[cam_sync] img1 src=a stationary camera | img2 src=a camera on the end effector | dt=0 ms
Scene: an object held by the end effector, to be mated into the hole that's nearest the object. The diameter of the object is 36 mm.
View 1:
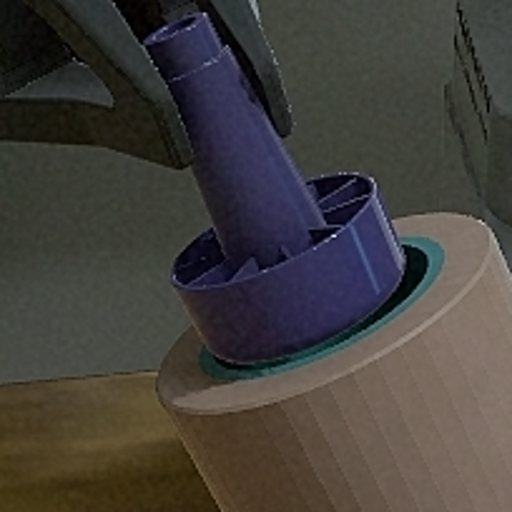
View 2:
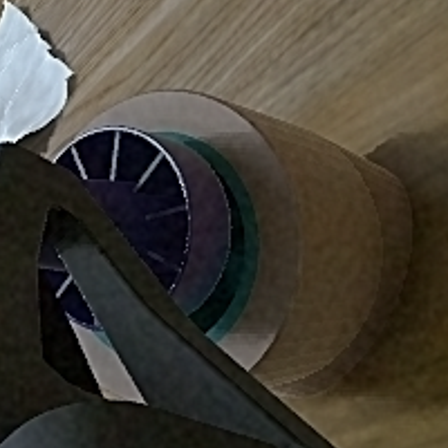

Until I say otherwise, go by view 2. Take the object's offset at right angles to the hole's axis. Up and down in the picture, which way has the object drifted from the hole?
Up
